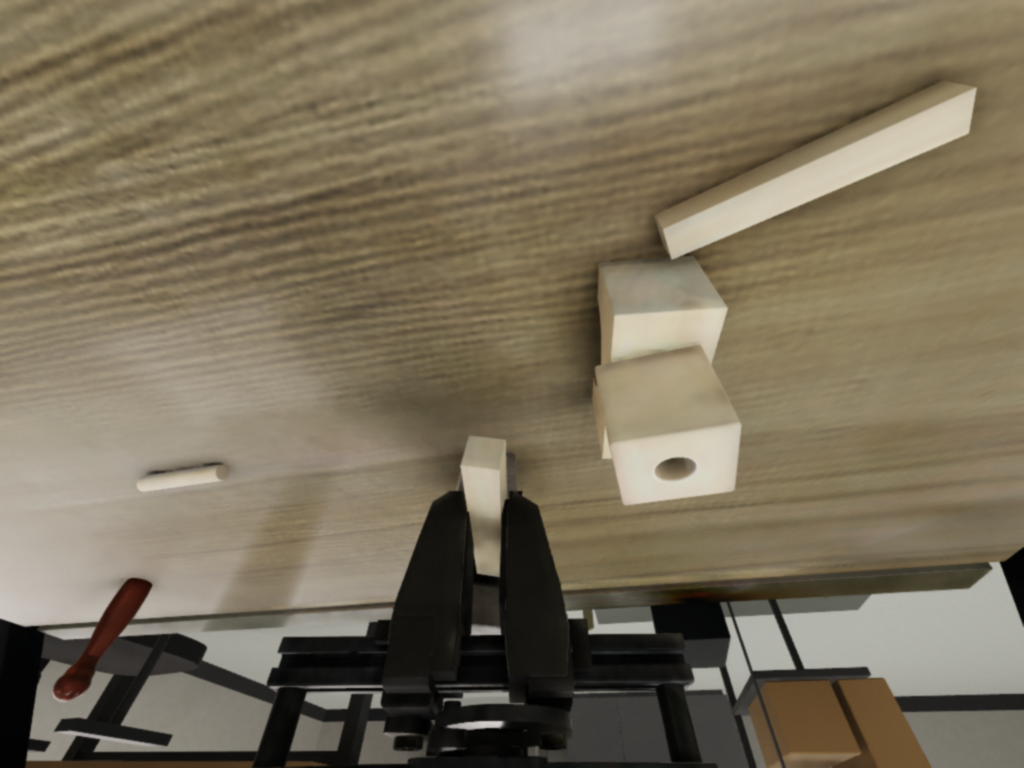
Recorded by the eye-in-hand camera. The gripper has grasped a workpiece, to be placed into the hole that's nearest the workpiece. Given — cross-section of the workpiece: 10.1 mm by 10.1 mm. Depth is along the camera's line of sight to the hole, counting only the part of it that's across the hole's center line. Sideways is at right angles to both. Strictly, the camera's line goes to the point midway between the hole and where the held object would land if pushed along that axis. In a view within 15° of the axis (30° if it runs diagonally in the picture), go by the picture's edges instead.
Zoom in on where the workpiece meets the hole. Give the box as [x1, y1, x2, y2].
[430, 520, 540, 630]
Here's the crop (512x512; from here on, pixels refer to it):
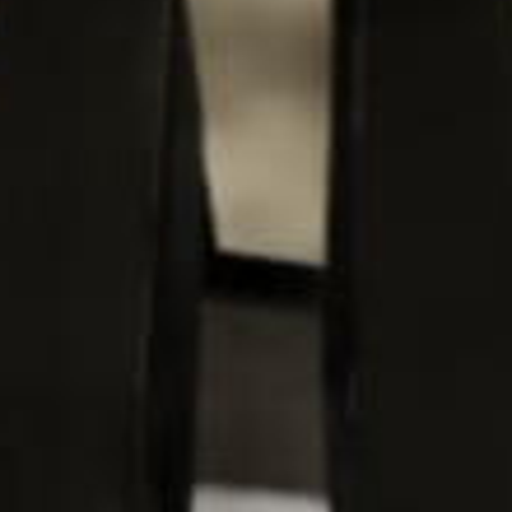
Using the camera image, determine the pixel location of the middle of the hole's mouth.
(248, 219)
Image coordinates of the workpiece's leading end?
(291, 196)
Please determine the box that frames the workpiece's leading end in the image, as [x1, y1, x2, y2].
[216, 126, 363, 270]
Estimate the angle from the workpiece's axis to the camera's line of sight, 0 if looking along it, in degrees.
22.4 degrees
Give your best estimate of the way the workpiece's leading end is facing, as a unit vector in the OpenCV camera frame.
[0.00, 0.71, 0.70]
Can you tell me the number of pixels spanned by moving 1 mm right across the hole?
12.4
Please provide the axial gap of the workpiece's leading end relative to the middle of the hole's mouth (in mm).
4 mm
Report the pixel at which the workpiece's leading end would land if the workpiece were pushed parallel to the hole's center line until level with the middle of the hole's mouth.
(281, 216)
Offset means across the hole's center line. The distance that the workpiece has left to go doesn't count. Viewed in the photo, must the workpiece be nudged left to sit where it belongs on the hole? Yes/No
Yes
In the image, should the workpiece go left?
Yes
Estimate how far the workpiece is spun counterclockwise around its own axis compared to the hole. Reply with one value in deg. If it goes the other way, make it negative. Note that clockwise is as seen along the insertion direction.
-7.3
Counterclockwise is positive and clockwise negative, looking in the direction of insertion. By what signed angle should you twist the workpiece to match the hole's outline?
+7.3°
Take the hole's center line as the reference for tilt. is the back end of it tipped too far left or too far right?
left
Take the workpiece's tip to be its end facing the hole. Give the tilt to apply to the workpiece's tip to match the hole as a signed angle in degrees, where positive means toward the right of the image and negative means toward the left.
-11.9°
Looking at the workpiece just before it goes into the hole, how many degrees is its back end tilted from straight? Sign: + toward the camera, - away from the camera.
+6.7°
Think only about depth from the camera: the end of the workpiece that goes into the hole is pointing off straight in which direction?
Away from the camera
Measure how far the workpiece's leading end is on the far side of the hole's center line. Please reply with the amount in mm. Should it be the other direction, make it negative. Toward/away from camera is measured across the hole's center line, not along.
1
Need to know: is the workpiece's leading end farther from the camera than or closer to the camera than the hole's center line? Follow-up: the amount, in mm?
farther, 1 mm
